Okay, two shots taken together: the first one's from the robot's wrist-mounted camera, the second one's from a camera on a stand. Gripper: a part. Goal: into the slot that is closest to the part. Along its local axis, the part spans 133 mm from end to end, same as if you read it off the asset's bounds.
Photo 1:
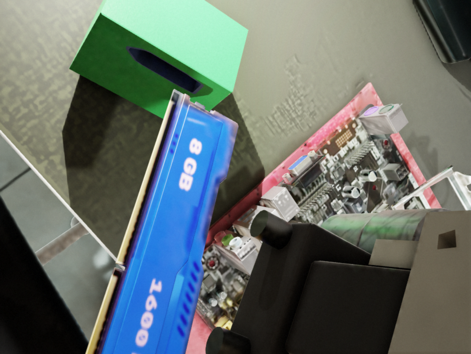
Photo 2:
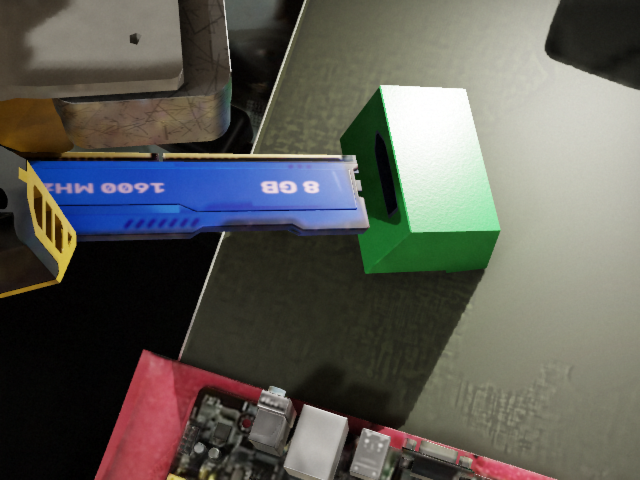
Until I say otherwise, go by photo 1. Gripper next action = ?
Move the part 23.1 mm left and 12.2 mm away from the camera. Then slide it straight in.
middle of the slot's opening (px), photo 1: (164, 69)
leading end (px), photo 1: (205, 107)
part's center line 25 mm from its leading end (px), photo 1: (192, 155)
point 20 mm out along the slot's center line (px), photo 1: (152, 102)
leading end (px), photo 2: (361, 192)
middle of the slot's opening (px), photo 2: (384, 172)
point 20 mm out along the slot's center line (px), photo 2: (342, 171)
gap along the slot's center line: 22.3 mm
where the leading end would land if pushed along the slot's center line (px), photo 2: (411, 192)
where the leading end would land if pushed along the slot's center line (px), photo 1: (216, 70)
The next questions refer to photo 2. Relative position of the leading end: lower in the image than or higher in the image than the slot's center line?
lower
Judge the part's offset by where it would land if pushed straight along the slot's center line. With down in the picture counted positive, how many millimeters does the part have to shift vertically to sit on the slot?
-8.6 mm
